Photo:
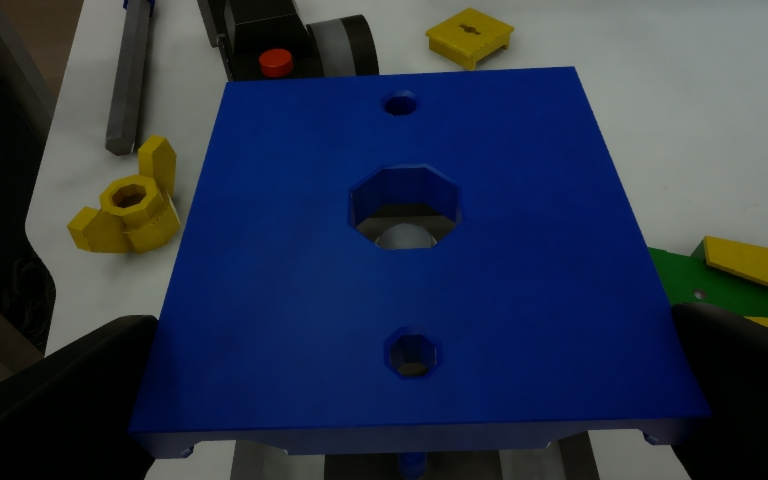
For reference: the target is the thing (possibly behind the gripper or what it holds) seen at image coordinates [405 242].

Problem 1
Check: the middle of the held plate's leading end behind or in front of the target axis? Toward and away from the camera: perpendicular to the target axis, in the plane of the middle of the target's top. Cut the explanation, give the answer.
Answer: in front

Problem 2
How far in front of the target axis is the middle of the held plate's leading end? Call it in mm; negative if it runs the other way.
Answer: 2

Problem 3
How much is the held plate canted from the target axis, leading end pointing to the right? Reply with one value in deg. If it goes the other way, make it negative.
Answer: 0.4

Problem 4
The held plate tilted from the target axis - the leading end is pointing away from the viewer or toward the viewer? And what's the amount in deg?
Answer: away, 0.5 degrees
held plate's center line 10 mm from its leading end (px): (405, 211)
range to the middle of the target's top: 12.4 cm
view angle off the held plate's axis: 39.1 degrees
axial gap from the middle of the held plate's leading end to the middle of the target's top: 2 mm
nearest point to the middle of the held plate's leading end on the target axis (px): (405, 235)
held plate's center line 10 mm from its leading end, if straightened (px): (406, 211)
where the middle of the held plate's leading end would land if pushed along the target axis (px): (406, 248)
